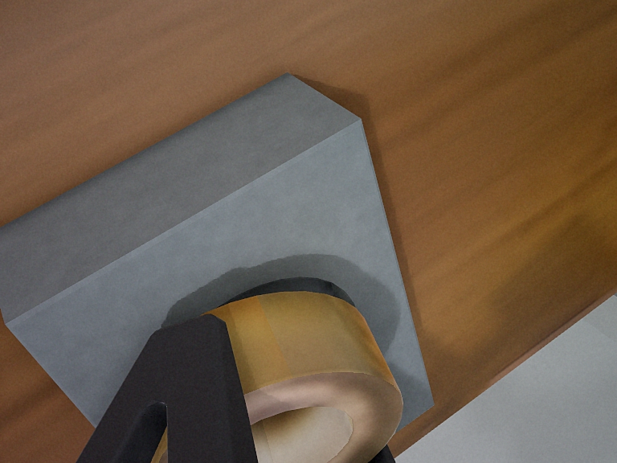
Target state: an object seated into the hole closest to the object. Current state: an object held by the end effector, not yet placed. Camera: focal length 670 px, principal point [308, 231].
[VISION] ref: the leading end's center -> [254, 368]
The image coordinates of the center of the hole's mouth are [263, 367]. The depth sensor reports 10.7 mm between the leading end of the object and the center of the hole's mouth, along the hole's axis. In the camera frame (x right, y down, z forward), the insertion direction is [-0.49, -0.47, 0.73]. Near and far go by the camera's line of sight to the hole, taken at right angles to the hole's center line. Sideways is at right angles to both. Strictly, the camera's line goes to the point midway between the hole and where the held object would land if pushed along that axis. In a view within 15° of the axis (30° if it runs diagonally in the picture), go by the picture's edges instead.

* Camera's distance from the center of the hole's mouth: 14.9 cm
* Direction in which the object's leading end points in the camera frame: [-0.30, -0.65, 0.70]
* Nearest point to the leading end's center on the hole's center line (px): [286, 399]
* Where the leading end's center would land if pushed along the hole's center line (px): [231, 336]

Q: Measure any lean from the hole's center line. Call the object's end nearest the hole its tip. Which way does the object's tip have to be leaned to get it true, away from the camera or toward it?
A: Away

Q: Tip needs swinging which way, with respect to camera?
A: Away from the camera.

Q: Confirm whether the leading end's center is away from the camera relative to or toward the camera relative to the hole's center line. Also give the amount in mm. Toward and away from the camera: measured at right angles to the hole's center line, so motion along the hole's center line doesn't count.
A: Toward, 13.6 mm

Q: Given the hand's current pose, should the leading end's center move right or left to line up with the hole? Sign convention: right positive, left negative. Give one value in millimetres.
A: 1.7

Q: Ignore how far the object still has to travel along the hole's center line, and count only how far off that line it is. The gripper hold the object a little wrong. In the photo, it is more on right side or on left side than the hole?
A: Left side

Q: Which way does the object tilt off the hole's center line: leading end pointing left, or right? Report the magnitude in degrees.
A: Right, 15°

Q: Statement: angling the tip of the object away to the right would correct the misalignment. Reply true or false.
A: false
